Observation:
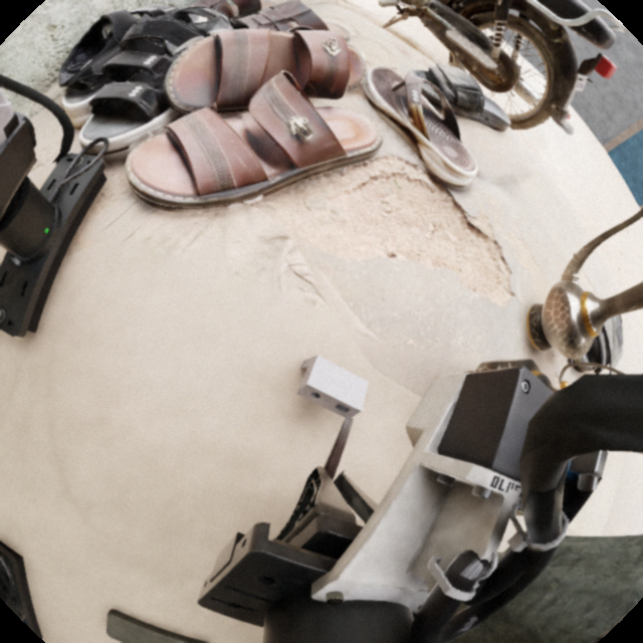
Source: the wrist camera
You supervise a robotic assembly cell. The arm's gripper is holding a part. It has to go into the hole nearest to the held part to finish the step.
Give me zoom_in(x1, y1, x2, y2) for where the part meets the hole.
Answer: zoom_in(290, 380, 400, 490)
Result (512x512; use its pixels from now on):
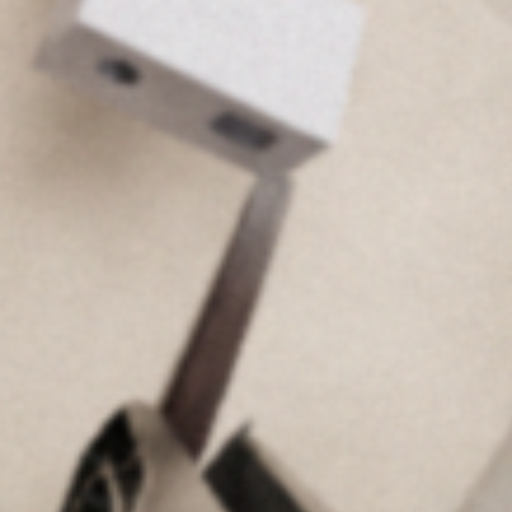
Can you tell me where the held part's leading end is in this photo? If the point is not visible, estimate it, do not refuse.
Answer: (279, 173)
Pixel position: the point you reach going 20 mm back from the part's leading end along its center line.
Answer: (232, 295)
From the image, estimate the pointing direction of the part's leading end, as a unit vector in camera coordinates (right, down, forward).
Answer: [0.37, -0.78, 0.51]
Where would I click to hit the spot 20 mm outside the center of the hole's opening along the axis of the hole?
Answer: (210, 245)
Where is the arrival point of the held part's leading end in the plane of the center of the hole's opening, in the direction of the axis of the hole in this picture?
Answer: (288, 137)
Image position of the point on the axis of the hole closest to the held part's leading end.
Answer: (233, 167)
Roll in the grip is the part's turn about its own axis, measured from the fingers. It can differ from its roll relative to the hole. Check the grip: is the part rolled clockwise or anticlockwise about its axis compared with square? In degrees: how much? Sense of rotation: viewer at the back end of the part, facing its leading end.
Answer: Can't tell exactly from this view: somewhere between 24 degrees clockwise and 26 degrees anticlockwise. A closer look or another angle would help.
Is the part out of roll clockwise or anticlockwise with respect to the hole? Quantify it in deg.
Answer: Unclear from this view: probably between 15 degrees clockwise and 35 degrees anticlockwise. I'd look again from closer, or from another side.
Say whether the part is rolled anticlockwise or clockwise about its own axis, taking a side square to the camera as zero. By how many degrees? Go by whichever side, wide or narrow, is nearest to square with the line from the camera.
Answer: Unclear from this view: somewhere between 54 degrees clockwise and 4 degrees clockwise. A closer look or another angle would help.
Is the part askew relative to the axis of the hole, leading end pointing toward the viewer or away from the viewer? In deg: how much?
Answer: 13 degrees toward
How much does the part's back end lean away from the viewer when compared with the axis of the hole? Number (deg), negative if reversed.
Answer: 13
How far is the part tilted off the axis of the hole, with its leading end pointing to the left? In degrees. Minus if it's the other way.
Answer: -5
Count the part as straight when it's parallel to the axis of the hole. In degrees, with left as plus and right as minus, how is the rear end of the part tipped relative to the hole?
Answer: +5°
